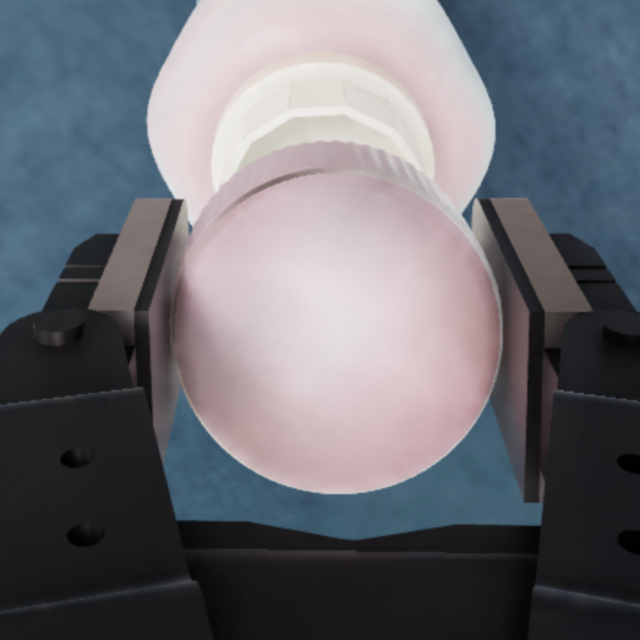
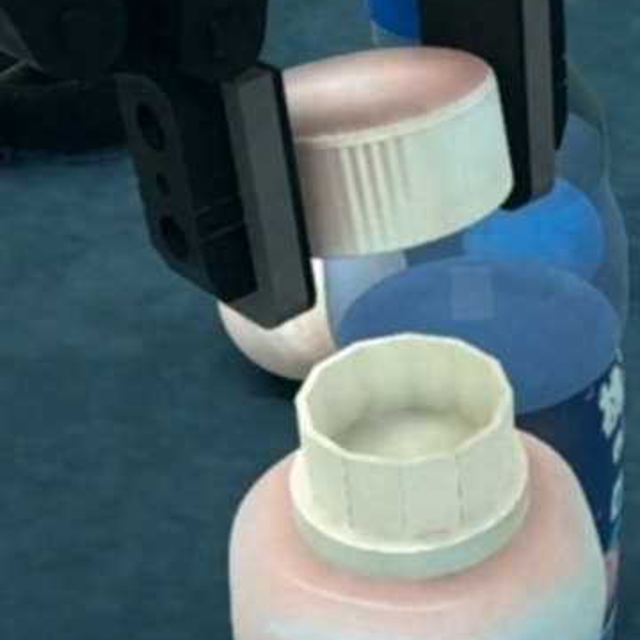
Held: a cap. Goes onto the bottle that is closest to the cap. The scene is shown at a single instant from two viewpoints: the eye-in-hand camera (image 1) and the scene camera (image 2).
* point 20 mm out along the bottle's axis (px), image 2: [396, 290]
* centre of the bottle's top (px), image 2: [404, 395]
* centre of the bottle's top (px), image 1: [324, 204]
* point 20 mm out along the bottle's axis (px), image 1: [326, 261]
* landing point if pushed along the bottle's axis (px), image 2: [394, 386]
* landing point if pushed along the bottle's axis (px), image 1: [325, 187]
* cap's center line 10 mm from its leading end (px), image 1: [332, 313]
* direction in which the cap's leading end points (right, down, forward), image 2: [0.13, 0.89, 0.44]
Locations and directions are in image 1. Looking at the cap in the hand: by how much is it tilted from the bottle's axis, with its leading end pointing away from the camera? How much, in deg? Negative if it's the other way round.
+11.4
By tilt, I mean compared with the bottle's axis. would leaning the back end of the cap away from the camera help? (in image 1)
yes
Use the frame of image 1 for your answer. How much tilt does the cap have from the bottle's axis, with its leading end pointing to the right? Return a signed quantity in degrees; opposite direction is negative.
-1.1
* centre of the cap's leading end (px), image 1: [330, 289]
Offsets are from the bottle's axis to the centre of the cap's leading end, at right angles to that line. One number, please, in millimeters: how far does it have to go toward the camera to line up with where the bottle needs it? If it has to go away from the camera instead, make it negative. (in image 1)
-3 mm
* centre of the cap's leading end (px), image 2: [378, 203]
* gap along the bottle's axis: 34 mm
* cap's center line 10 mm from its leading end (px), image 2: [365, 139]
